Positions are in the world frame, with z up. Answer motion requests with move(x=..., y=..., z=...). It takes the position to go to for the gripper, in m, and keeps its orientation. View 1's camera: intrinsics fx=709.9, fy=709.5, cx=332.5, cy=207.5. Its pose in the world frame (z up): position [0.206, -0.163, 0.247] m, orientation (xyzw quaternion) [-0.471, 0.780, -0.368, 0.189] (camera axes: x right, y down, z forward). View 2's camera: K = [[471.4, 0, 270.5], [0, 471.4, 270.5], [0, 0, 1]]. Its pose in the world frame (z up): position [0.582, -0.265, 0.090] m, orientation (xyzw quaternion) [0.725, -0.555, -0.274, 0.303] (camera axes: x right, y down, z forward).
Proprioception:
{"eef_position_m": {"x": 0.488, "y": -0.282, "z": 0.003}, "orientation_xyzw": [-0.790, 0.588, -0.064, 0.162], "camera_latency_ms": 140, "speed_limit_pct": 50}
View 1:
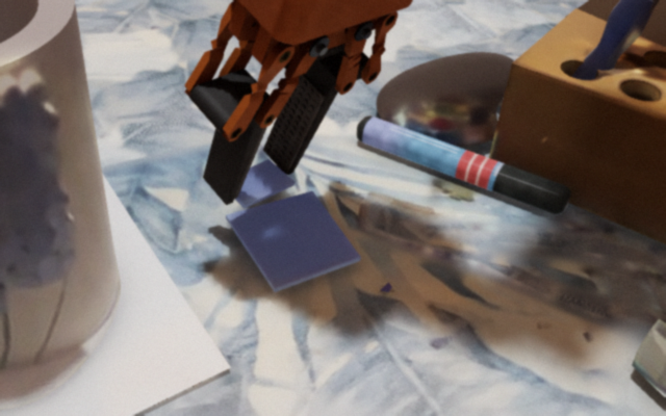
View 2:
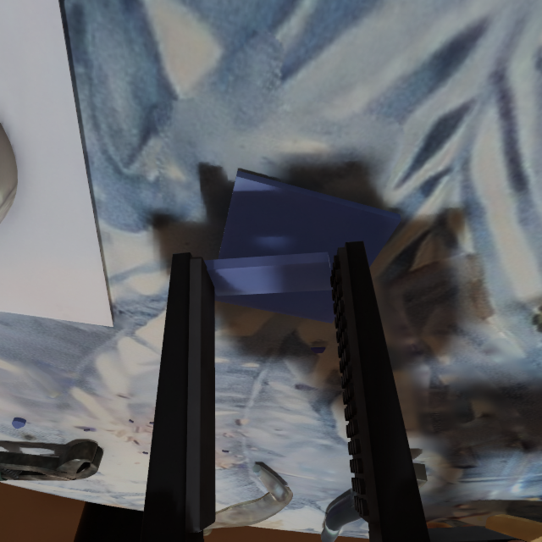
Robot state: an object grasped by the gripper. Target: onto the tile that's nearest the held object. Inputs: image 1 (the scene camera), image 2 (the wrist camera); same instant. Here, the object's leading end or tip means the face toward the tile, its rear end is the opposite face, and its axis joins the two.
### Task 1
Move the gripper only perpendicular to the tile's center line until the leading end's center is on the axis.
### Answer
move(x=0.468, y=-0.294, z=0.003)
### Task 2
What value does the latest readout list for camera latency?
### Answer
140 ms
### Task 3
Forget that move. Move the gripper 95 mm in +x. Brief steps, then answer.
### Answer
Now at {"x": 0.488, "y": -0.282, "z": 0.003}
Move by {"x": 0.095, "y": 0.000, "z": 0.000}
x: 0.488 + 0.095 = 0.583
y: -0.282 + 0.000 = -0.282
z: 0.003 + 0.000 = 0.003
=> move(x=0.583, y=-0.282, z=0.003)
